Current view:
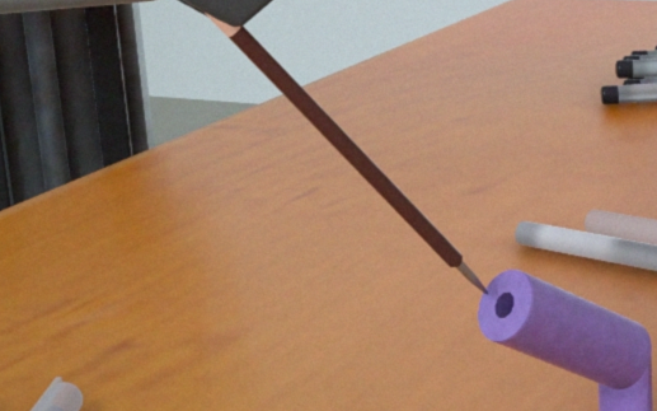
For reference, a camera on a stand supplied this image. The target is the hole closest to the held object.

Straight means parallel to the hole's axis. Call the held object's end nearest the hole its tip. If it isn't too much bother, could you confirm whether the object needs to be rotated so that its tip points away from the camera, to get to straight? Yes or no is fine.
Yes
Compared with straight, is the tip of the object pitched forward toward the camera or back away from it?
The tip is pitched forward toward the camera.
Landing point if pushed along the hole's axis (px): (500, 299)
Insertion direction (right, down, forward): [0.70, 0.35, 0.62]
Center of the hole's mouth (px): (504, 305)
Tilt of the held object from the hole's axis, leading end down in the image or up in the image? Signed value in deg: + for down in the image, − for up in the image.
+20
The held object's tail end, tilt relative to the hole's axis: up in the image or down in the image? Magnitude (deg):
Up, 20°
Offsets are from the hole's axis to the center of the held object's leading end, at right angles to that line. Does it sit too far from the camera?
Yes.
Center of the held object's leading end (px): (488, 294)
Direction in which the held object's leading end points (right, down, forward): [0.61, 0.67, 0.42]
